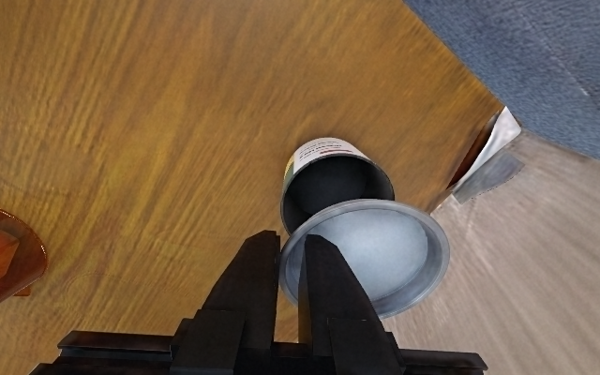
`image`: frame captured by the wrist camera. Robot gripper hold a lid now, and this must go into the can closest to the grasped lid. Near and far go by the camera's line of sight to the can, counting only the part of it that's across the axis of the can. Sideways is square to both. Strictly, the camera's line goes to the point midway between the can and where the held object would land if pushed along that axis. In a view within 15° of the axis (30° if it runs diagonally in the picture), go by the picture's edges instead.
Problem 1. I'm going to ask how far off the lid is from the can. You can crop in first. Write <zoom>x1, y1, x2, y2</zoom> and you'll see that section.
<zoom>170, 60, 470, 360</zoom>
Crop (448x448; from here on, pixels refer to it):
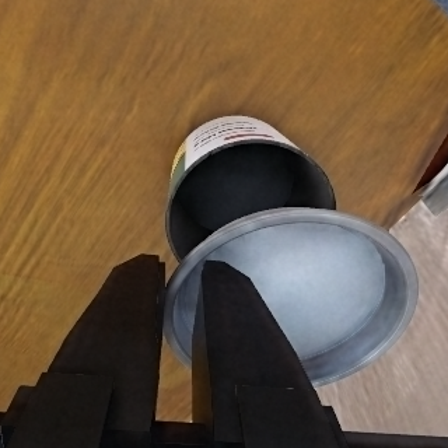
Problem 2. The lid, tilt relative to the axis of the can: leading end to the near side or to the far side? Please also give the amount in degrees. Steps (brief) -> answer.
If it were straight, the lid would be seen about 41° from end-on
It's seen about 48° from end-on
Its rear end leans 48 - 41 = 7° to the far side, so its leading end points to the near side
Answer: 7° to the near side
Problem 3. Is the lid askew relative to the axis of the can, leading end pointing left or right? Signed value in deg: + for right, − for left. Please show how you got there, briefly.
Leading end at (279, 294)
10 mm back along its center line: (289, 323)
If it were straight, that would be at (289, 319)
The difference has a component of 2.0 px left
At about 3.9 px/mm, that's 2.0 / 3.9 = 0.5 mm
Its rear end leans asin(0.5 / 10) = 3° that way, so its leading end points right
Answer: 3
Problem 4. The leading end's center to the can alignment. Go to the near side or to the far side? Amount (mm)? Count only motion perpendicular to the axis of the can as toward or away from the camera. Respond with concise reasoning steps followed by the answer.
Leading end at (279, 294), can at (250, 223)
Gap along the axis ≈ 35.7 mm
Pushed straight in, it lands at (256, 234)
Its miss has a component of 12.5 px to the far side
Scale that way ≈ 2.31 px/mm
Offset = 12.5 / 2.31 = 5.4 mm
Answer: 5.4 mm to the near side
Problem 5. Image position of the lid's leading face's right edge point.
(386, 263)
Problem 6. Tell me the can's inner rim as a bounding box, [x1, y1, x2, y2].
[169, 143, 332, 290]
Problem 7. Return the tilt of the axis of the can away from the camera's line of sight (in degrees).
28
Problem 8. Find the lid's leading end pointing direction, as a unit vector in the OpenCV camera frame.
[-0.02, -0.48, 0.88]
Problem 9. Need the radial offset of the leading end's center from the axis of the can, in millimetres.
5.4
